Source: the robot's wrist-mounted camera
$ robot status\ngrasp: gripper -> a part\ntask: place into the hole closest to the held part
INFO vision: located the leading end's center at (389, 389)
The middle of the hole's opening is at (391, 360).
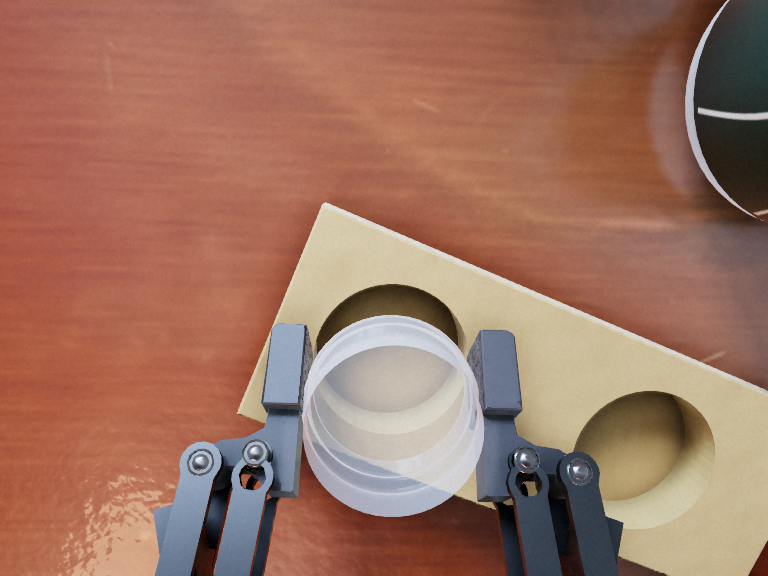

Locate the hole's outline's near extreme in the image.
(375, 285)

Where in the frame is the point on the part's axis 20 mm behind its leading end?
(392, 424)

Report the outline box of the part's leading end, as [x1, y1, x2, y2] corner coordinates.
[312, 315, 465, 461]

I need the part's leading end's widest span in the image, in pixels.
153 px

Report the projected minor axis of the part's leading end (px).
145 px

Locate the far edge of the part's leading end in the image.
(404, 459)

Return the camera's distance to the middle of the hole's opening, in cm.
15.1 cm

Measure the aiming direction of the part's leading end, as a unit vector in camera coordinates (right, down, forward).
[-0.03, -0.17, 0.99]

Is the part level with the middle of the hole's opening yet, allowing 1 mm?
no

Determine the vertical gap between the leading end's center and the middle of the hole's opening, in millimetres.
11.6 mm

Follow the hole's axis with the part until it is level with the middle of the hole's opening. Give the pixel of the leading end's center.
(386, 374)

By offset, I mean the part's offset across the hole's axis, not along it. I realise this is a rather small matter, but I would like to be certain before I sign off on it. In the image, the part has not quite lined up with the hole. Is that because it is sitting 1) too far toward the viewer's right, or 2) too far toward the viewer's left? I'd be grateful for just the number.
2

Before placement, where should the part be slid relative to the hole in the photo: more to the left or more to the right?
It should be slid more to the right.

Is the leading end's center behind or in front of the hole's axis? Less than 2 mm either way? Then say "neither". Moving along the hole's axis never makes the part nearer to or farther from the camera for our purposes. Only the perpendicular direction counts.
behind

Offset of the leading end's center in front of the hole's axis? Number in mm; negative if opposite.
-3.1

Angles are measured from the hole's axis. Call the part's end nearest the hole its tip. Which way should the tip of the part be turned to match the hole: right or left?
Left
